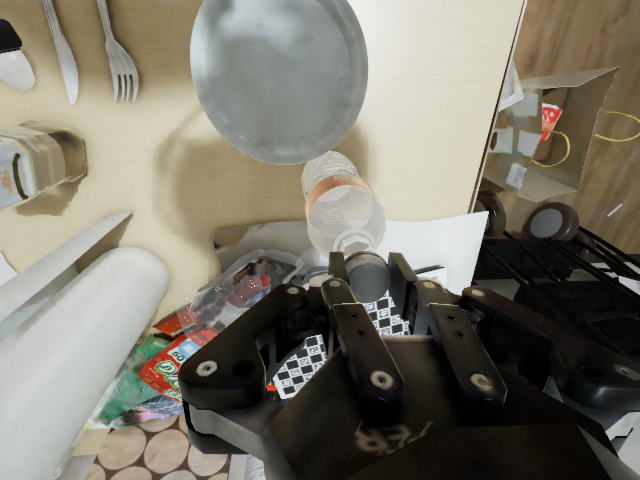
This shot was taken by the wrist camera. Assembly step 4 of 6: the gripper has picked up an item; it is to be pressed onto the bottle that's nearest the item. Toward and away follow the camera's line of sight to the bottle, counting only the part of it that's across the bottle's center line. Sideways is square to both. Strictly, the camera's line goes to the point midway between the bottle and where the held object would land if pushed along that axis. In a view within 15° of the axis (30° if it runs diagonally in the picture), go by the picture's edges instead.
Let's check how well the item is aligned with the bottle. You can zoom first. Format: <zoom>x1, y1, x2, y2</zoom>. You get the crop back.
<zoom>300, 200, 420, 320</zoom>
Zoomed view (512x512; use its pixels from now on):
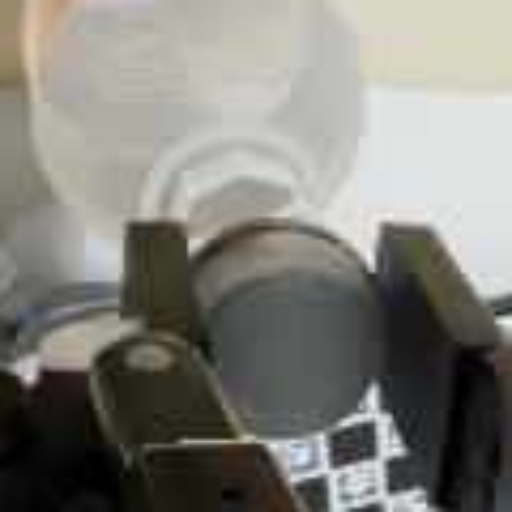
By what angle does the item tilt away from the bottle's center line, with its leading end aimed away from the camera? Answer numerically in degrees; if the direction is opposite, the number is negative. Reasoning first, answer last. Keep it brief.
If it were straight, the item would be seen about 37° from end-on
It's seen about 27° from end-on
Its rear end leans 37 - 27 = 10° towards the camera, so its leading end points away from the camera
Answer: 10
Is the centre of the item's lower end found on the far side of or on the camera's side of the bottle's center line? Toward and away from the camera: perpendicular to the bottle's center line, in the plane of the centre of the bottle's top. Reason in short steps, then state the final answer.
Leading end at [272, 318], bottle at [243, 234]
Gap along the axis ≈ 30.5 mm
Pushed straight on, it lands at [231, 210]
Its miss has a component of 26.8 px towards the camera
Scale that way ≈ 5.32 px/mm
Offset = 26.8 / 5.32 = 5.0 mm
Answer: Camera's side
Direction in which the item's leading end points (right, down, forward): [-0.02, -0.32, 0.95]
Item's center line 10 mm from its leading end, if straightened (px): [289, 361]
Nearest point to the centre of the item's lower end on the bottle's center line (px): [285, 345]
